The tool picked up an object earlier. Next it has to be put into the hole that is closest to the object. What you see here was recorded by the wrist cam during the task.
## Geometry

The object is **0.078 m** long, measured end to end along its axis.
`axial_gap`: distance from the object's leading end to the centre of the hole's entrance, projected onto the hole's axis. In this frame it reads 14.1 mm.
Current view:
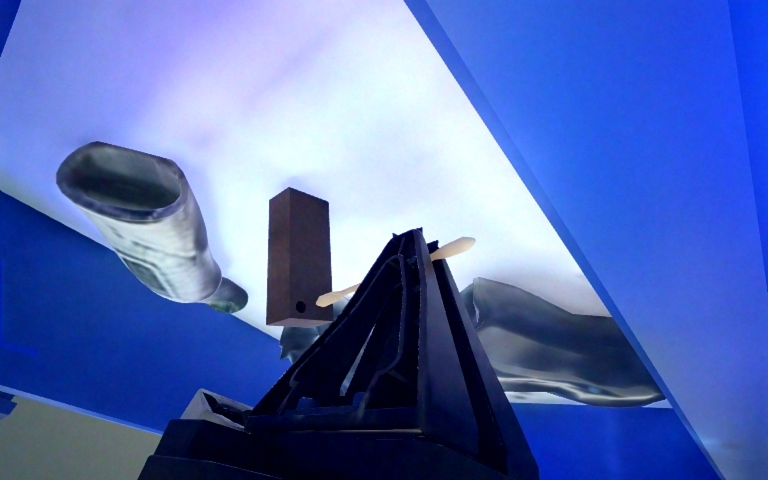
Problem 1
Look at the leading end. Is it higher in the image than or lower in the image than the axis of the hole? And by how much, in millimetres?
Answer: lower, 0.7 mm

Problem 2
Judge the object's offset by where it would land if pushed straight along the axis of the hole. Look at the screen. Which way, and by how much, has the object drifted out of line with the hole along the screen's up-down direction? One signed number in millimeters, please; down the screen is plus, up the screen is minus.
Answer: +0.7 mm

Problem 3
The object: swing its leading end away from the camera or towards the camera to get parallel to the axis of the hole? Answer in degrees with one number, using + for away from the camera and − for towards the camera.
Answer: +2

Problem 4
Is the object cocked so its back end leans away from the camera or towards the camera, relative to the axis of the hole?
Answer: away

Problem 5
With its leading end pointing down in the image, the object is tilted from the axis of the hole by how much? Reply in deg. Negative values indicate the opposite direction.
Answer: +3
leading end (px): (317, 303)
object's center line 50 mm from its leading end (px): (406, 267)
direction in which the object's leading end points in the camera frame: [-0.75, 0.36, 0.56]
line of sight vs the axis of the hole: 38°
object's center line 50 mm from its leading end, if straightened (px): (405, 274)
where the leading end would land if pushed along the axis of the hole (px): (297, 309)
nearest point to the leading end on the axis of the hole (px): (320, 300)
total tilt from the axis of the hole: 4°
